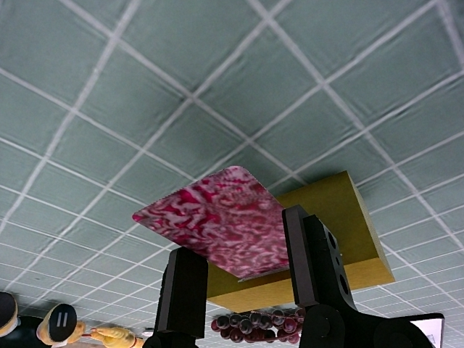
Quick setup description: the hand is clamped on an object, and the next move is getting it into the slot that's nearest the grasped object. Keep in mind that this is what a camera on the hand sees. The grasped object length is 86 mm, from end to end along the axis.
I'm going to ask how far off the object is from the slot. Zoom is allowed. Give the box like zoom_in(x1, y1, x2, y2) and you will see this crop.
zoom_in(140, 100, 380, 340)
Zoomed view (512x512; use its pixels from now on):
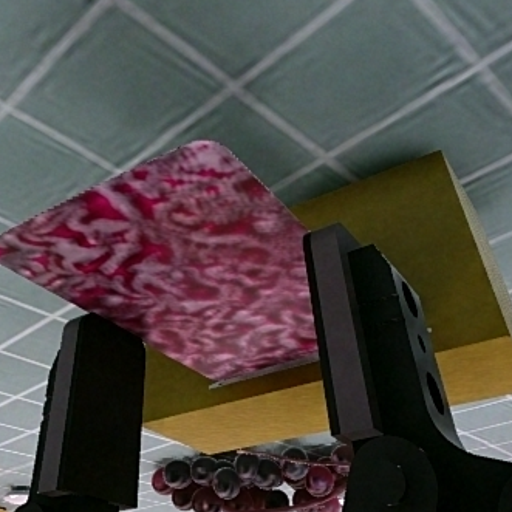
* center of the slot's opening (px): (309, 356)
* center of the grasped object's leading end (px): (306, 357)
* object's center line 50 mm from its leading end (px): (197, 280)
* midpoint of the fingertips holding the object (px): (212, 304)
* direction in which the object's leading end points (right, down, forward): [0.58, 0.54, 0.61]
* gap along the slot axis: 1.5 mm
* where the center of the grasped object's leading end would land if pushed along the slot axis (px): (308, 359)

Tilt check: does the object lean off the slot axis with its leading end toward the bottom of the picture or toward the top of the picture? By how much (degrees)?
0 degrees

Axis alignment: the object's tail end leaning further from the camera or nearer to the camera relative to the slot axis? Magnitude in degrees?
0 degrees
